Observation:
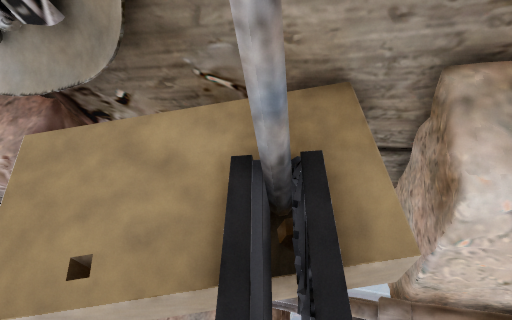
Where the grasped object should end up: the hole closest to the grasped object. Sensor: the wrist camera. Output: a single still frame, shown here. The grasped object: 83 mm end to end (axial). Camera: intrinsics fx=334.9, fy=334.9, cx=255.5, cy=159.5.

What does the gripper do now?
Move the grasped object 0.004 m right and 0.009 m towards the camera. Then slide it straight in.
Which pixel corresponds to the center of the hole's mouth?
(294, 233)
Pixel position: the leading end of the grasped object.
(281, 206)
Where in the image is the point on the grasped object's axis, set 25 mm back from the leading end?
(276, 168)
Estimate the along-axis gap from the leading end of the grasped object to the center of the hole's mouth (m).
0.005 m
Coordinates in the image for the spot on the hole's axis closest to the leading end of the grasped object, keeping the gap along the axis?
(294, 228)
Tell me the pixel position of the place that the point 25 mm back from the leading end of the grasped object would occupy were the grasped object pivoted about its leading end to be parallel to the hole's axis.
(277, 169)
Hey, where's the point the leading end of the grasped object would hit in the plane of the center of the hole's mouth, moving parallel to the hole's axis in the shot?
(281, 211)
